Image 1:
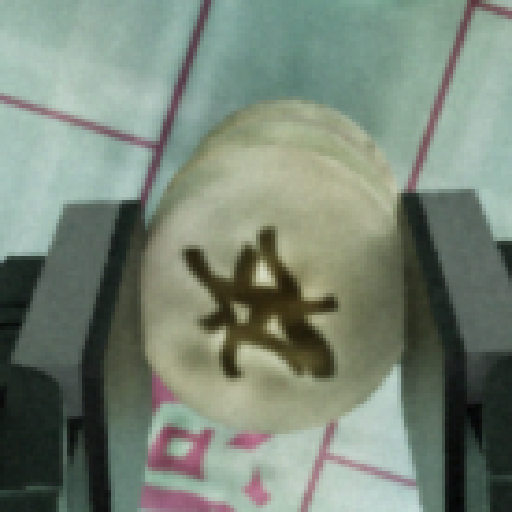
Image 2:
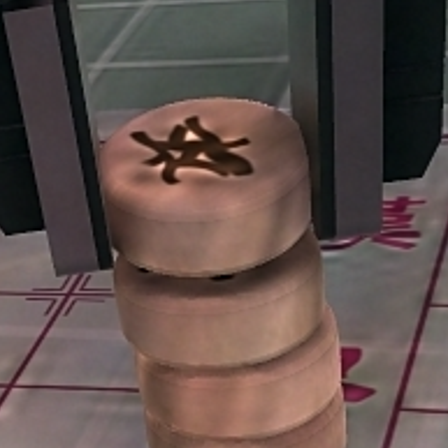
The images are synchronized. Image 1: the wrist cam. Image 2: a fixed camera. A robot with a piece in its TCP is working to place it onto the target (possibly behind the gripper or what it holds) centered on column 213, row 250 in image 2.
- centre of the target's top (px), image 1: [275, 260]
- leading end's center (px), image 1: [272, 271]
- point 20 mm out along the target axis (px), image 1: [273, 304]
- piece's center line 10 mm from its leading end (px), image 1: [273, 307]
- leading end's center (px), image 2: [207, 219]
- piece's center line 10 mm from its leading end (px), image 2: [200, 148]
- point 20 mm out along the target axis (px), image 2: [194, 98]
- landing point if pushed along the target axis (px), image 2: [211, 251]
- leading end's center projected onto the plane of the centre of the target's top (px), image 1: [272, 262]

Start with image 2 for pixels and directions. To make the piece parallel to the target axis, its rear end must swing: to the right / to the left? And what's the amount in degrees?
1° left

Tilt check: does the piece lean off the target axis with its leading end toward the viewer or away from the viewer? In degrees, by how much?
8° away

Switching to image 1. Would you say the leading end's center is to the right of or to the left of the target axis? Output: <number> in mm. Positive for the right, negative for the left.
-0.3

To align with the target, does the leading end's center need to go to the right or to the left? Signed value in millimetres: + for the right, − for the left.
0.3
